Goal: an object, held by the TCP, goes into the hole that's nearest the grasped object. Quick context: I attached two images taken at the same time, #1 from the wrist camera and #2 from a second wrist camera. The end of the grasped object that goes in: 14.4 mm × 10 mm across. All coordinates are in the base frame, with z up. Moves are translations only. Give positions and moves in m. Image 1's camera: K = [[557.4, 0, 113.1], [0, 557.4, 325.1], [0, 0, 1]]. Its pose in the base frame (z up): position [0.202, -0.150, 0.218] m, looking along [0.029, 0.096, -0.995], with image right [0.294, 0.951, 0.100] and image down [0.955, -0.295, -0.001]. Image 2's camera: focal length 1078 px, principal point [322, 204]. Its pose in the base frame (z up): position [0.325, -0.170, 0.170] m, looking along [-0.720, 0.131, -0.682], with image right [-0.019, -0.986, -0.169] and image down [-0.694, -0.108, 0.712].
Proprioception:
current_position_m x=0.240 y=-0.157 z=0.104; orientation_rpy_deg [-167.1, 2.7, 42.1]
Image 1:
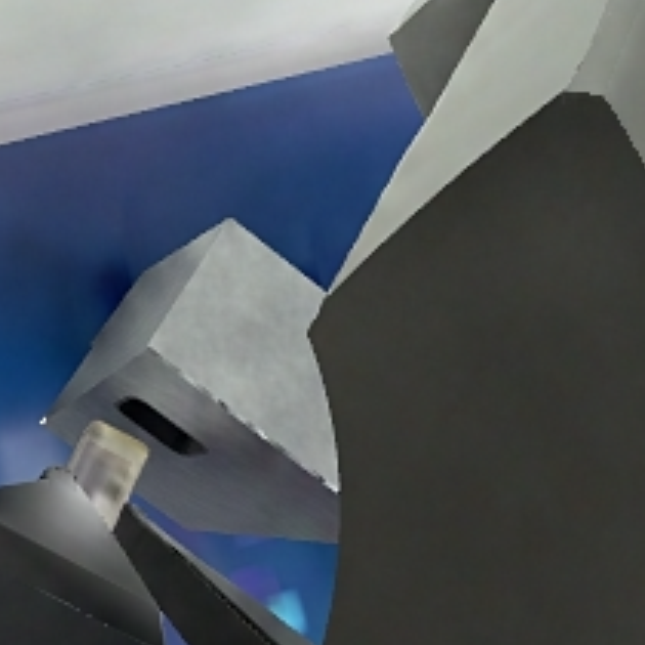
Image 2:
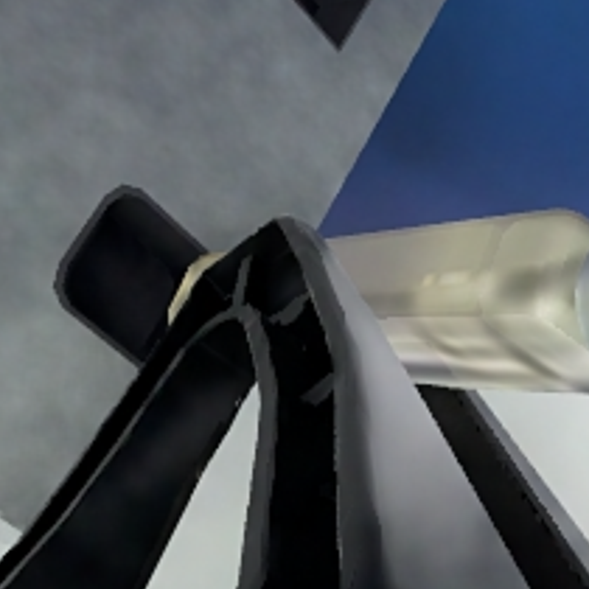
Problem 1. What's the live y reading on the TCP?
-0.157
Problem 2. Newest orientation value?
[-167.1, 2.7, 42.1]
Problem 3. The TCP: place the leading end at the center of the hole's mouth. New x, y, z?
x=0.242 y=-0.148 z=0.102
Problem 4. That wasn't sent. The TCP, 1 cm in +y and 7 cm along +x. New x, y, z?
x=0.310 y=-0.147 z=0.104
